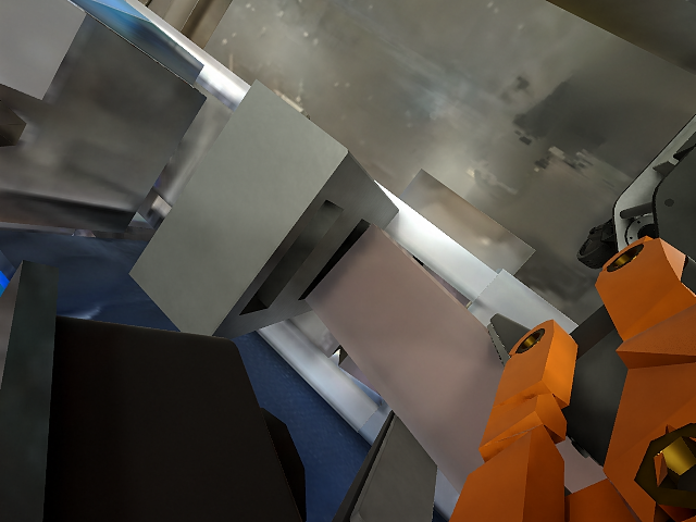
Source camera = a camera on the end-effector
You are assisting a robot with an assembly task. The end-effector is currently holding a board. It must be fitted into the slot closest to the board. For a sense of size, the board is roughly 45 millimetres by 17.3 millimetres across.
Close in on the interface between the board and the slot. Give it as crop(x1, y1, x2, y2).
crop(230, 150, 570, 490)
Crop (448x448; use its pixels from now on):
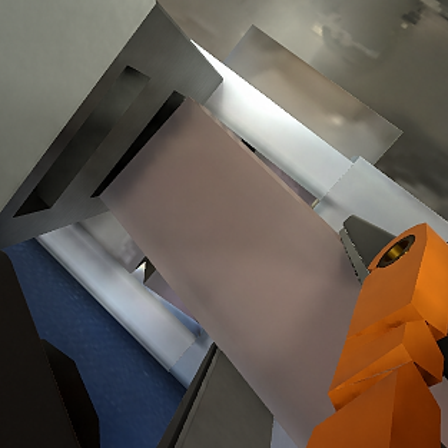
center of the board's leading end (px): [153, 151]
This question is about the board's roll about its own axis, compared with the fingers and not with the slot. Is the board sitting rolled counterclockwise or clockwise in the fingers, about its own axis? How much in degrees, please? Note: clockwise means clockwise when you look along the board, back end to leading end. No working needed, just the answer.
0°
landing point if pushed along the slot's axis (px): [143, 142]
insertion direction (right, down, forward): [-0.74, -0.64, 0.22]
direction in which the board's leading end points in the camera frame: [-0.62, -0.67, 0.40]
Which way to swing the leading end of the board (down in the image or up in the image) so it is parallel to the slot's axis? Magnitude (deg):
6° down
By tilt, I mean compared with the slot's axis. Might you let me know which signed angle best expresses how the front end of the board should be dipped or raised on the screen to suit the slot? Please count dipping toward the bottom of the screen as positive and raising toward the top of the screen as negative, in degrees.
+6°
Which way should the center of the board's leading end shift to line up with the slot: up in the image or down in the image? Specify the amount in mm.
1.9 mm down
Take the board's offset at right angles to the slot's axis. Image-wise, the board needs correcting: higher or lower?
Lower
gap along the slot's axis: 5.0 mm
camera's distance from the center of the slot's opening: 15.0 cm
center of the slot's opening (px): [139, 146]
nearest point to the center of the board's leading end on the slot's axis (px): [149, 155]
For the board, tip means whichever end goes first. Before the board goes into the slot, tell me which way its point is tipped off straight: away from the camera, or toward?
Away
